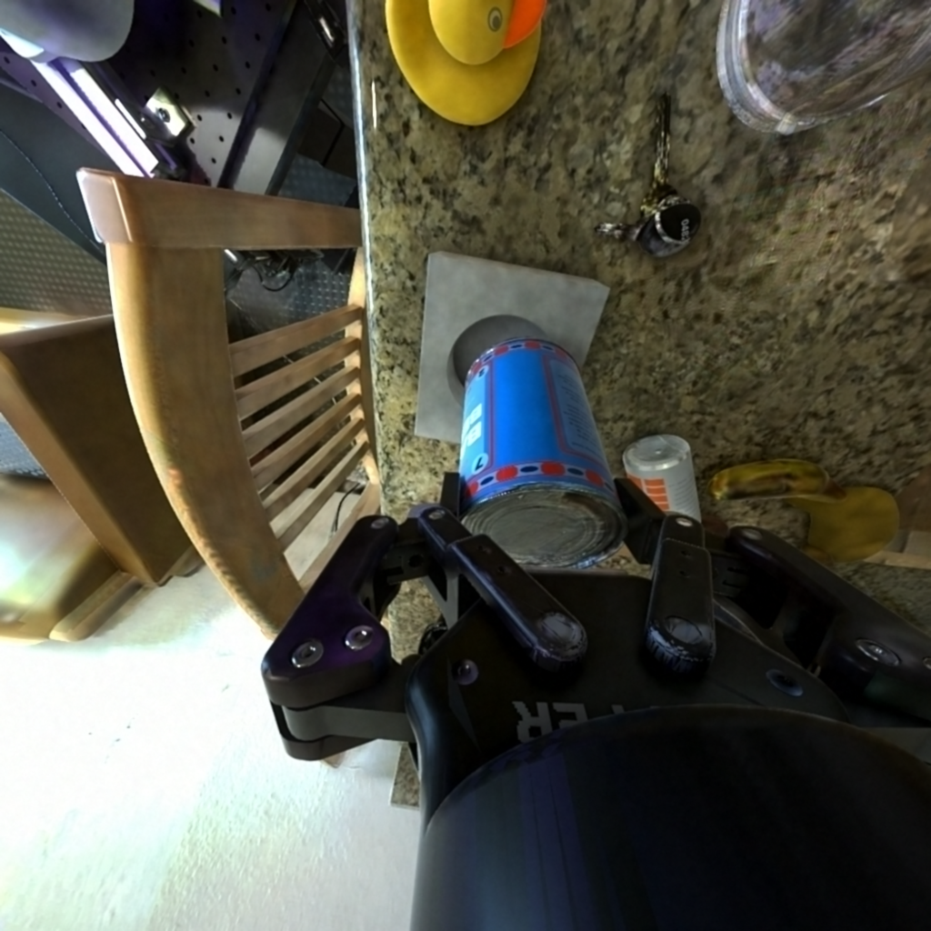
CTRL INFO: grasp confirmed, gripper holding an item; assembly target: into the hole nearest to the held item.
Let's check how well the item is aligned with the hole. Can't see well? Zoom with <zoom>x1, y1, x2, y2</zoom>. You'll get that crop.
<zoom>320, 250, 720, 650</zoom>
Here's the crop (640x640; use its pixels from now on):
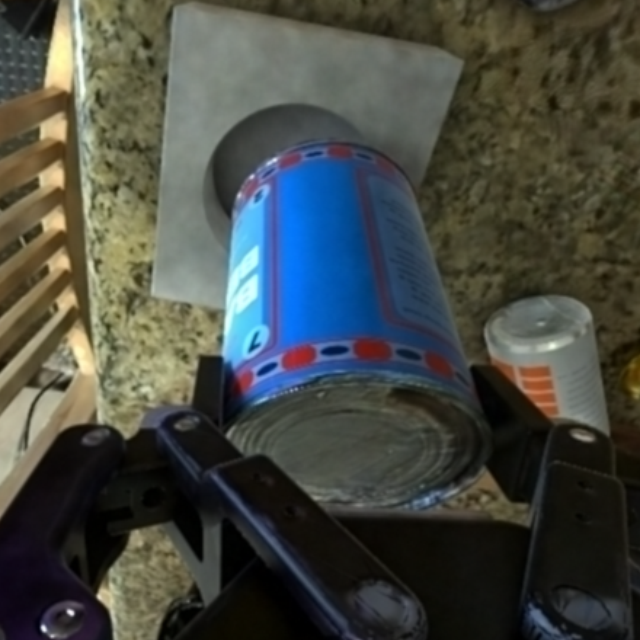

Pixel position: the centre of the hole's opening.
(290, 198)

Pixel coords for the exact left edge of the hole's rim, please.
(203, 205)

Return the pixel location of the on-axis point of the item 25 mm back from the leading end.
(326, 263)

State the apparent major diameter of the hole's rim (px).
180

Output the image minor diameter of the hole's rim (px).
173

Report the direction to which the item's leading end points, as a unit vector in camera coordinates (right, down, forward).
[0.05, -0.74, 0.67]

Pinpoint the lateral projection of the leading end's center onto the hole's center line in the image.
(290, 211)

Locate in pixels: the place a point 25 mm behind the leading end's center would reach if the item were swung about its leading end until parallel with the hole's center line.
(325, 249)

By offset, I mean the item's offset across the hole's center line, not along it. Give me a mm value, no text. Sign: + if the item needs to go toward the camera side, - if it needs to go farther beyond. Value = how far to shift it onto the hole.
7

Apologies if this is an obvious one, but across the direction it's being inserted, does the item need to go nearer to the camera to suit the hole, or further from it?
nearer

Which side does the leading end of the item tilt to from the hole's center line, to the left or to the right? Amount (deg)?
1.1 deg left

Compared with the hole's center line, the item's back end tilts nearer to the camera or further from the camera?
further

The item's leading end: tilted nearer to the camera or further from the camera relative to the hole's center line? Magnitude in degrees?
13.9 deg nearer

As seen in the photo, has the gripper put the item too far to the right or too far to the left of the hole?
It has put it too far to the right.

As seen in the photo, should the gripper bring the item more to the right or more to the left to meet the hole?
It should bring it more to the left.

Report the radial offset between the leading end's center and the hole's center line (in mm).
15
